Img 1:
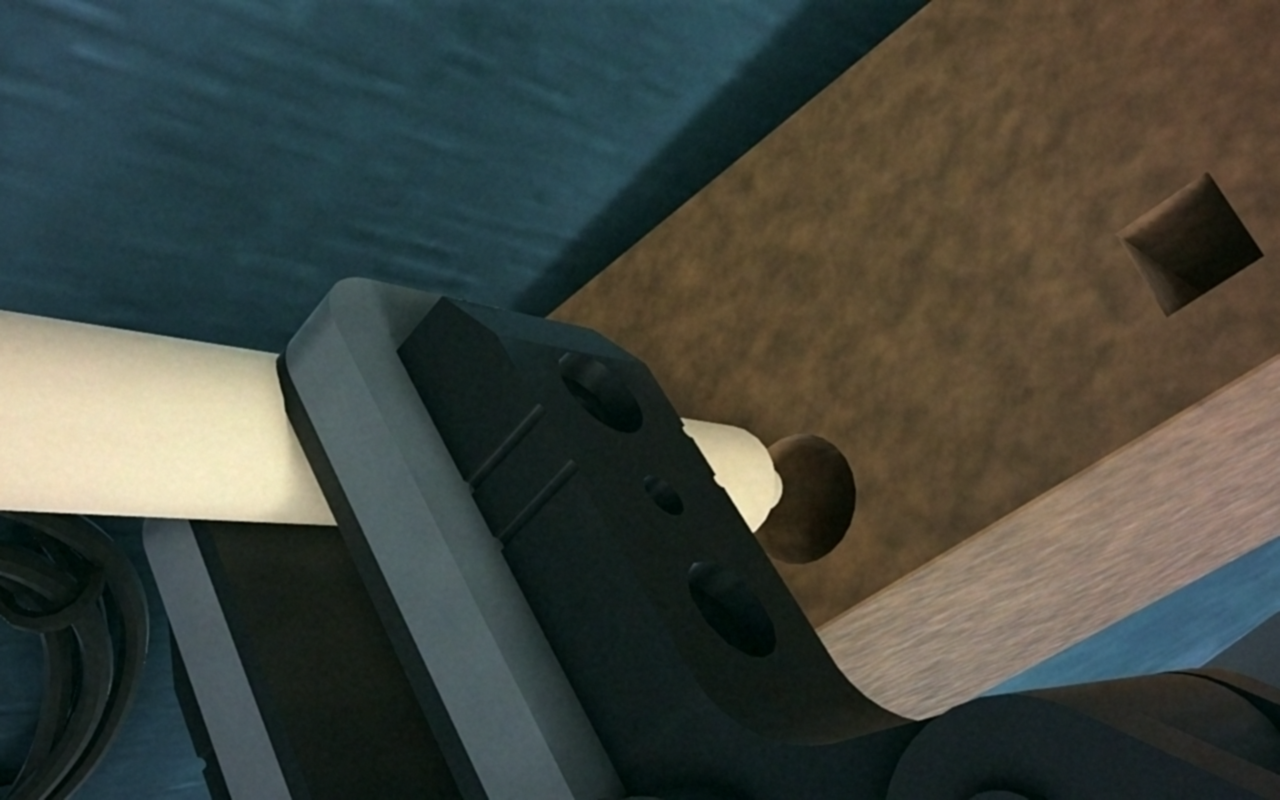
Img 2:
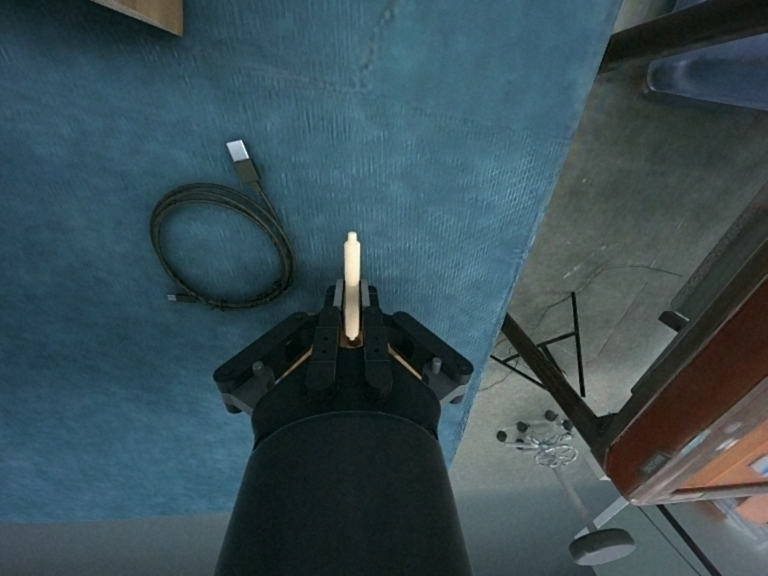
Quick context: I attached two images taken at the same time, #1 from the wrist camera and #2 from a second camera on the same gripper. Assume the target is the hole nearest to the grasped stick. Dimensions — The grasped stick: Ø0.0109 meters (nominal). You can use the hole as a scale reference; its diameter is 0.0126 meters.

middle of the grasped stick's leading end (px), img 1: (766, 488)
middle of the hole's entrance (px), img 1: (798, 498)
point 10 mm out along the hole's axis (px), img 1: (740, 487)
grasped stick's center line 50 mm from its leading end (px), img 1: (371, 447)
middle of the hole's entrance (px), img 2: (354, 341)
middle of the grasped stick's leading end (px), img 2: (352, 338)
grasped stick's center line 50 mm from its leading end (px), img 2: (352, 292)
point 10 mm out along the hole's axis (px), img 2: (354, 333)
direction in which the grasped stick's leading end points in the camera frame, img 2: [-0.07, 0.84, 0.54]
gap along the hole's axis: 1 mm
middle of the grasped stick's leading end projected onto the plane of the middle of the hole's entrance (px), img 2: (352, 340)
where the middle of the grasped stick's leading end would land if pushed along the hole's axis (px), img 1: (774, 490)

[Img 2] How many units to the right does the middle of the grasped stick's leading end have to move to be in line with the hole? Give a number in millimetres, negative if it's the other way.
2

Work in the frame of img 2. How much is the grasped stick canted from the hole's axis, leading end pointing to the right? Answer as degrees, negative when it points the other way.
2

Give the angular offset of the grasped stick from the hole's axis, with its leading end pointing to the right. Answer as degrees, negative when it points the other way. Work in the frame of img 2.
2

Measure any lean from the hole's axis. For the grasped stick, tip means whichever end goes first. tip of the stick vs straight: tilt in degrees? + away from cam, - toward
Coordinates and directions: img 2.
+2°

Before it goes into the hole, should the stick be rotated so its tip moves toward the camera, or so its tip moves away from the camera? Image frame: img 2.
It should be rotated so its tip moves toward the camera.

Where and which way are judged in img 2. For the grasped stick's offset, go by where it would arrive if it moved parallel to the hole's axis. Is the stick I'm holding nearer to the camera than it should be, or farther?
It's farther than it should be.

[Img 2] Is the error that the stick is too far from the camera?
Yes

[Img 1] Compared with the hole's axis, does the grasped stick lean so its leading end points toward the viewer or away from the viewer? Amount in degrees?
0 degrees

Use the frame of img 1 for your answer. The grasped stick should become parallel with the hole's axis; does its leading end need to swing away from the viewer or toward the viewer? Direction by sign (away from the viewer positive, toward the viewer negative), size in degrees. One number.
0
